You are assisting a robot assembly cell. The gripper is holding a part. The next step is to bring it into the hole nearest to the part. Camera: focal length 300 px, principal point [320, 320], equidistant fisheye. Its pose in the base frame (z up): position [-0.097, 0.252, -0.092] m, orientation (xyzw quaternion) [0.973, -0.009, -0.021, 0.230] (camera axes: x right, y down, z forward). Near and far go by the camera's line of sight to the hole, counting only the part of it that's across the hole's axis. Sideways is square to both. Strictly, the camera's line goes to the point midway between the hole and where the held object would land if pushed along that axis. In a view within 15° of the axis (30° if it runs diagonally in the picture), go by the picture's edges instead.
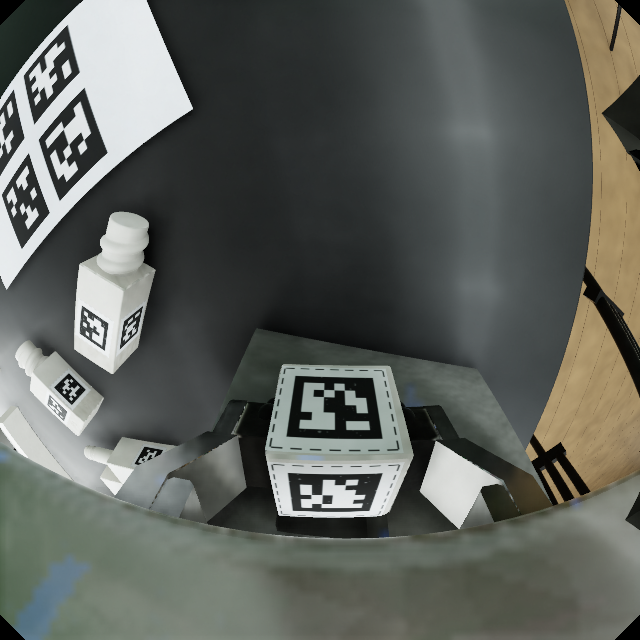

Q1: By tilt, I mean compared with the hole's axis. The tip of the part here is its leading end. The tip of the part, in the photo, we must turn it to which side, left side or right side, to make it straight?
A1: left
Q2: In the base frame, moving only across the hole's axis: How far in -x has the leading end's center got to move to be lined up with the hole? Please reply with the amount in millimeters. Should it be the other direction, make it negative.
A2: -1
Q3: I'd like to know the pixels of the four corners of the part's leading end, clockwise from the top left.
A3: [286, 432], [376, 434], [388, 516], [276, 516]
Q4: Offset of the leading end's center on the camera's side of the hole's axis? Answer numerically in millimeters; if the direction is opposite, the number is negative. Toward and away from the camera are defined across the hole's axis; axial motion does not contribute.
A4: -3
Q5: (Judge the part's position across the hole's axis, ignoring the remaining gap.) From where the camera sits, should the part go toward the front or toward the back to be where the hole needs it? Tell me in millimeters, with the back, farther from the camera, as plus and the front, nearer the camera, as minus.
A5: -3 mm
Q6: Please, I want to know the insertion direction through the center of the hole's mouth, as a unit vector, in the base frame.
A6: [-0.23, -0.97, 0.00]
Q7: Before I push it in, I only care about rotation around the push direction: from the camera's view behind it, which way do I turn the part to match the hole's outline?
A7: Clockwise
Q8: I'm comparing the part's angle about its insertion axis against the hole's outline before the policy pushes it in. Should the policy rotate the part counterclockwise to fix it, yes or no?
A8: No.
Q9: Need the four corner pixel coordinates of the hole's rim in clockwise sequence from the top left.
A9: [287, 442], [379, 455], [389, 540], [274, 530]
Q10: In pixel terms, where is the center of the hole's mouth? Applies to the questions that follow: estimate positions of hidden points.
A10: [334, 490]
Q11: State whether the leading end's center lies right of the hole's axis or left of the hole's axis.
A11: Left
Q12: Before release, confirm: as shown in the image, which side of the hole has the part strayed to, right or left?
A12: Left
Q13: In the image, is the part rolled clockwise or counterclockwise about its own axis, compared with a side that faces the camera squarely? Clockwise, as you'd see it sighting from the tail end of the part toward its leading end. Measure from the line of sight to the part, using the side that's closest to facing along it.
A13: Counterclockwise
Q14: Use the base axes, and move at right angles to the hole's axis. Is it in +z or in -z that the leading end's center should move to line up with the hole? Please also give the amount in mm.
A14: 4 mm +z
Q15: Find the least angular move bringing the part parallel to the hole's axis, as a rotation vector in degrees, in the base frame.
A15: [-3, 1, -10]
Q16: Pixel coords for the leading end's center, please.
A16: [332, 472]
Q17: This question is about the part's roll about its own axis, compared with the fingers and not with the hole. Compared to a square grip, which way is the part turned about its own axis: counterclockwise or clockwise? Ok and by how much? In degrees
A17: 1° counterclockwise
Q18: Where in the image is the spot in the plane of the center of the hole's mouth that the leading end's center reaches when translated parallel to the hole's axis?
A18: [329, 479]
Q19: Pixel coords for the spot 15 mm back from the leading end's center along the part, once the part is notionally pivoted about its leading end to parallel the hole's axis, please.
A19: [345, 442]
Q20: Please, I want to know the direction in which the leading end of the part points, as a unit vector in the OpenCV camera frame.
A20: [-0.02, 0.87, 0.49]
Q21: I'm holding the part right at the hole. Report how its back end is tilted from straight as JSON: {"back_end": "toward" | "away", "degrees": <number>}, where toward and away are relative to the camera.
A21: {"back_end": "toward", "degrees": 6}
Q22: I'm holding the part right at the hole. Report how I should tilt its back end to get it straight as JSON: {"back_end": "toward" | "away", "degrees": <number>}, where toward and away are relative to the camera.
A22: {"back_end": "away", "degrees": 6}
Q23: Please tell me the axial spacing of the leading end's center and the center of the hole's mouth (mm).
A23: 4
